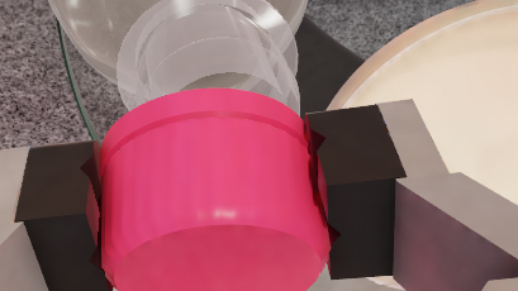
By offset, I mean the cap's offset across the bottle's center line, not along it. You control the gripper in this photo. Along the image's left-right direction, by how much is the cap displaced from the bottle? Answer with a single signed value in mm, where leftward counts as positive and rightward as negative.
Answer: +3.9 mm
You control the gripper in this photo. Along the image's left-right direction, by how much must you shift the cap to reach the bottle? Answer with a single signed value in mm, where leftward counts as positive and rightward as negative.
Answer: -3.9 mm
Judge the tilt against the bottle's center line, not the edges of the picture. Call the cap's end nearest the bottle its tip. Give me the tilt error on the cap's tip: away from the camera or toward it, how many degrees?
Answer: Toward the camera, 15°
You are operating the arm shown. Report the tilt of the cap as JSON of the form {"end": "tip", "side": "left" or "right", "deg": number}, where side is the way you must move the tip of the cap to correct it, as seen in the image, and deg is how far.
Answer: {"end": "tip", "side": "left", "deg": 7}
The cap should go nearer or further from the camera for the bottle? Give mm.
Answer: Further, 3.9 mm.
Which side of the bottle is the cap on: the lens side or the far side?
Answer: the lens side
